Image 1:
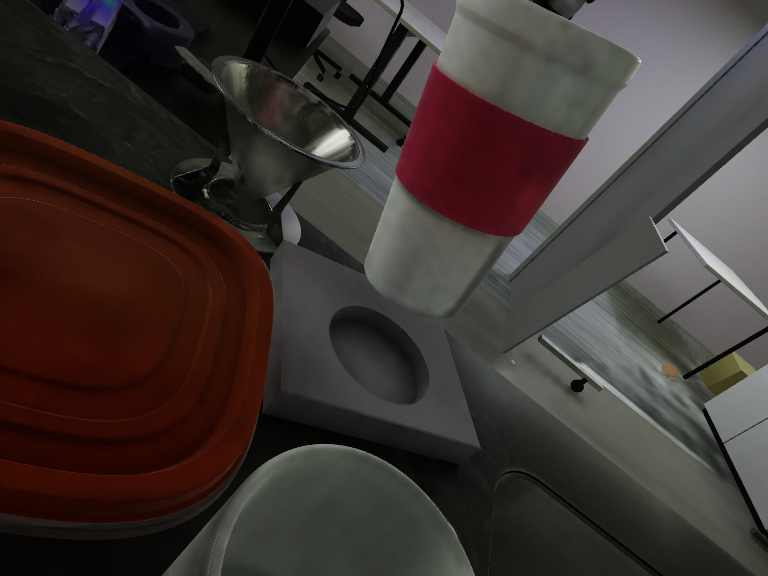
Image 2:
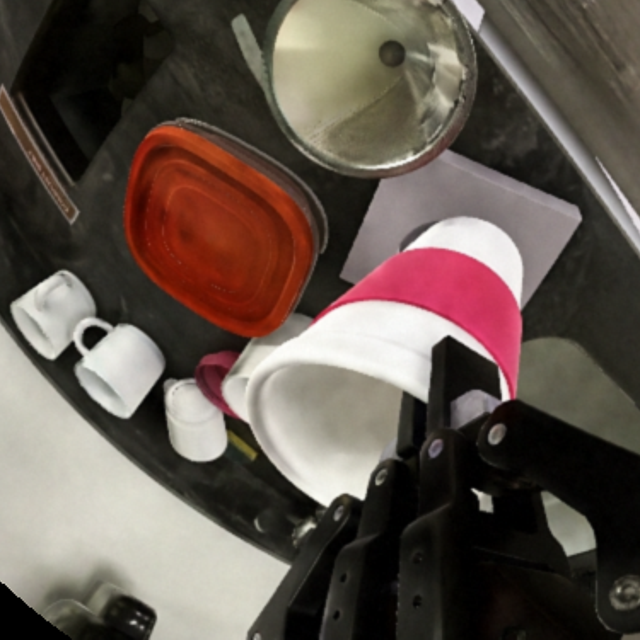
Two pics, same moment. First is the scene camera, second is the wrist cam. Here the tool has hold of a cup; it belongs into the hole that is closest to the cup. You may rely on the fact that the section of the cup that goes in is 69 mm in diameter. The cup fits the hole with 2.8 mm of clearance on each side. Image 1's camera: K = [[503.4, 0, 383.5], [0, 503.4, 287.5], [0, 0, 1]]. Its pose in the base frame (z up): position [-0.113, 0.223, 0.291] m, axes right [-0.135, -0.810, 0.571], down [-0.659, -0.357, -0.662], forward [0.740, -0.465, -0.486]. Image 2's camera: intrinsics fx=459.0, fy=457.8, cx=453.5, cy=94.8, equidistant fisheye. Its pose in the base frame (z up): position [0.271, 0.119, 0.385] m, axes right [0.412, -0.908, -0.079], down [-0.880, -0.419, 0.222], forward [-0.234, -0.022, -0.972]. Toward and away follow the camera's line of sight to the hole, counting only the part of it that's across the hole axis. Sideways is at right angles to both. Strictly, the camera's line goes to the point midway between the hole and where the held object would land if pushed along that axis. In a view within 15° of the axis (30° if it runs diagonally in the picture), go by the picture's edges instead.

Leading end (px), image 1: (413, 284)
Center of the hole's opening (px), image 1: (381, 352)
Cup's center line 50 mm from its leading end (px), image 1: (449, 217)
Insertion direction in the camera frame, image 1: [-0.57, 0.66, 0.49]
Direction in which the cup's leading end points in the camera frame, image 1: [-0.38, 0.77, 0.52]
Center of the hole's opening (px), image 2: (448, 266)
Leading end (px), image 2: (467, 267)
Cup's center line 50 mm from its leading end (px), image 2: (447, 306)
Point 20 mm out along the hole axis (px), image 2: (445, 282)
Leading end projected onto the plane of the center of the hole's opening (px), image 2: (470, 237)
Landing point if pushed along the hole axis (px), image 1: (380, 321)
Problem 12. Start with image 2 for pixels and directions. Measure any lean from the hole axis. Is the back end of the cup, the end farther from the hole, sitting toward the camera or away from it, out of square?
Toward the camera
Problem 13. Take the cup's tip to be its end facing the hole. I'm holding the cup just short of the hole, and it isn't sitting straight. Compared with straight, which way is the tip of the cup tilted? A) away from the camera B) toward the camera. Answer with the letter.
A
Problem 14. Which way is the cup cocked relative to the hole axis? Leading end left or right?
Right
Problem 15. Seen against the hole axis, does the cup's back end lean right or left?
Left
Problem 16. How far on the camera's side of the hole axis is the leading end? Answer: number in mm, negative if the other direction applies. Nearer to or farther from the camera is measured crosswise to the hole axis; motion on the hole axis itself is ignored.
26.0
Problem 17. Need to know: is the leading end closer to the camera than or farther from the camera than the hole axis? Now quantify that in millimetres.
Closer, 26.0 mm
